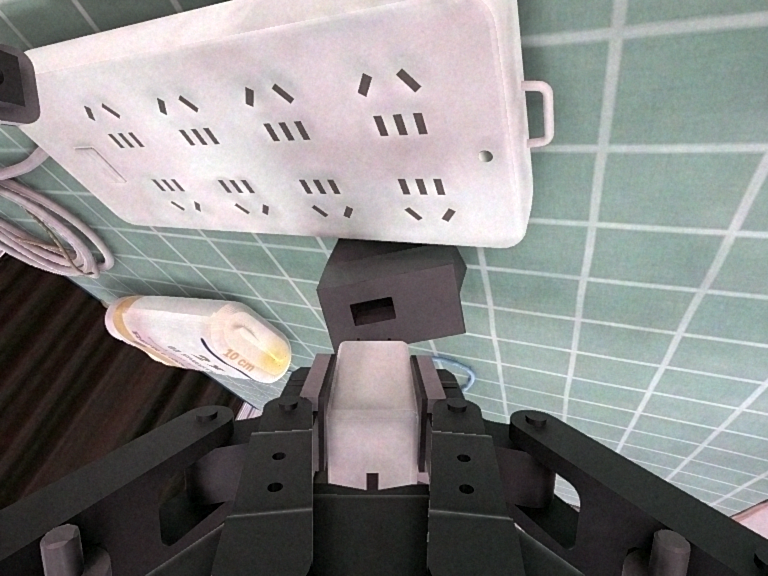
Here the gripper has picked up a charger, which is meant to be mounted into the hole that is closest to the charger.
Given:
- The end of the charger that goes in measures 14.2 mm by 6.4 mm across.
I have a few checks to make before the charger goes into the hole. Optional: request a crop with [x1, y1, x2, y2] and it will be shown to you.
[270, 260, 430, 420]
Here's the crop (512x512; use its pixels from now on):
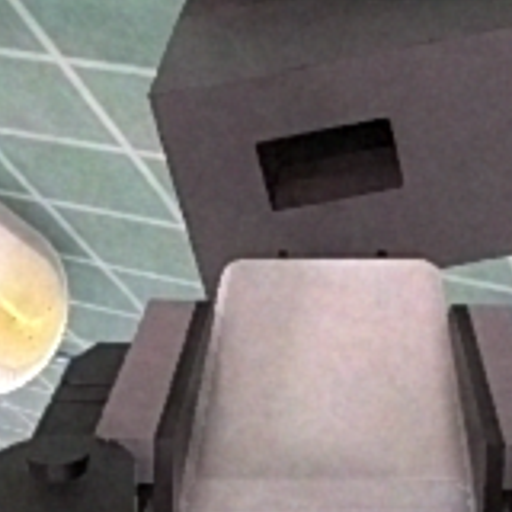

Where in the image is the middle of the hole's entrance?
[330, 165]

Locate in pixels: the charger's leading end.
[332, 271]

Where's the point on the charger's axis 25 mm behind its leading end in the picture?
[330, 363]

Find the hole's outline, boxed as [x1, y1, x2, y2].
[253, 116, 405, 212]

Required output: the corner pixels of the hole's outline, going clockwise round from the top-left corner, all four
[253, 142], [389, 116], [405, 187], [272, 212]

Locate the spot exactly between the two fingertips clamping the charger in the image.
[330, 411]

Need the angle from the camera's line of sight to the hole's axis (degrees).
25

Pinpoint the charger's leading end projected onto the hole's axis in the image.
[327, 201]

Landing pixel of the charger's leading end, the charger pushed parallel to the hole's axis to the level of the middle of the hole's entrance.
[334, 232]

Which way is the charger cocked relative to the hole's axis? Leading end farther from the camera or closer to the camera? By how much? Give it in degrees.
5 deg farther

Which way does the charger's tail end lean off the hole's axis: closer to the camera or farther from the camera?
closer

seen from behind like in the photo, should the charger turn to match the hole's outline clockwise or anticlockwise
anticlockwise

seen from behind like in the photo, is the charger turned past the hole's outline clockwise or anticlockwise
clockwise

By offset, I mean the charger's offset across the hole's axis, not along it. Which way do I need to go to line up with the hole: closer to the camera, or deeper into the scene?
Closer to the camera.

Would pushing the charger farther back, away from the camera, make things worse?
Yes

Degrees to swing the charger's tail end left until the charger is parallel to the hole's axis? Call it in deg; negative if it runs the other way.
1

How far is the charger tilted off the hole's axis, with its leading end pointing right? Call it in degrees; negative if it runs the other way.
-1

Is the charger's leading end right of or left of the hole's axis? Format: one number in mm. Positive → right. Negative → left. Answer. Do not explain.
1.1

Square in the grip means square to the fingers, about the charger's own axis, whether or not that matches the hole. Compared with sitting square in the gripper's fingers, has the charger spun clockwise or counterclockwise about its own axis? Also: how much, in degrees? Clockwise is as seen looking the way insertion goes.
1 deg counterclockwise
